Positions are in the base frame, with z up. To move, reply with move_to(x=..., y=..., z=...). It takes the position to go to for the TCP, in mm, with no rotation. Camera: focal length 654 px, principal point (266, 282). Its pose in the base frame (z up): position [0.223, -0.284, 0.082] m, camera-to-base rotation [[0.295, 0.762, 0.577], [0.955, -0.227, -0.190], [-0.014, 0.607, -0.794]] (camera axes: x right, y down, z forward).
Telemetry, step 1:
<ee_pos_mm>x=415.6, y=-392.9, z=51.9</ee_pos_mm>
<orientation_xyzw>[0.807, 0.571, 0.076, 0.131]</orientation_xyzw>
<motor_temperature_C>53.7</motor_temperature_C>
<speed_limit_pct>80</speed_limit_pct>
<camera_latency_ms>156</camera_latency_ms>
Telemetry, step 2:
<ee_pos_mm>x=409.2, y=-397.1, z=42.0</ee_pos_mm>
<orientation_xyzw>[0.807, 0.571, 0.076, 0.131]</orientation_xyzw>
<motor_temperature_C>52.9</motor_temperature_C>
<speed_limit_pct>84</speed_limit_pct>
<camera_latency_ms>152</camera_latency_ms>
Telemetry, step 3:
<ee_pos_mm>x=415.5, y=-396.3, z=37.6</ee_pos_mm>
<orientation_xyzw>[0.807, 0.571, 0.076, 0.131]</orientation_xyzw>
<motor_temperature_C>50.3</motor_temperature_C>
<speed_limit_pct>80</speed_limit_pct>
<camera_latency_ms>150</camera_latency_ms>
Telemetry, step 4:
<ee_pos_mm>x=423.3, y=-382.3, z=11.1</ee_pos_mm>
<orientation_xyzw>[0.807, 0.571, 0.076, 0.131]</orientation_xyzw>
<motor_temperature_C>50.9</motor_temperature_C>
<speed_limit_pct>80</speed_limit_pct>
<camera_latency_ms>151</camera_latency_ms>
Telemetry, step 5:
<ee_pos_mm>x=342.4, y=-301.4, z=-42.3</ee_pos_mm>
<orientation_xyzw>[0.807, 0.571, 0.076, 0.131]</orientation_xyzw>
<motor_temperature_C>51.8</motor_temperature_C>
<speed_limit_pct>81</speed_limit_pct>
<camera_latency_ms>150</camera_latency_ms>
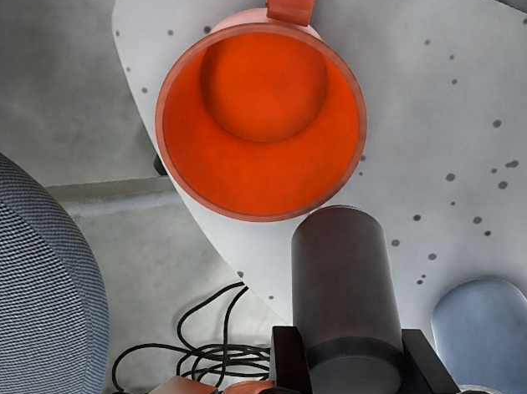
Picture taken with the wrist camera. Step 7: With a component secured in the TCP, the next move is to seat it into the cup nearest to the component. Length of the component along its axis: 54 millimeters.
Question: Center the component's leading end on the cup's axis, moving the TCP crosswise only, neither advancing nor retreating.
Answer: move_to(x=305.9, y=-313.9, z=-42.3)
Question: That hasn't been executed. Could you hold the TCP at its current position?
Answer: move_to(x=342.4, y=-301.4, z=-42.3)
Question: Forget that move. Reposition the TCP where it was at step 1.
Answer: move_to(x=415.6, y=-392.9, z=51.9)
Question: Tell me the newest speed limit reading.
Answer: 81%
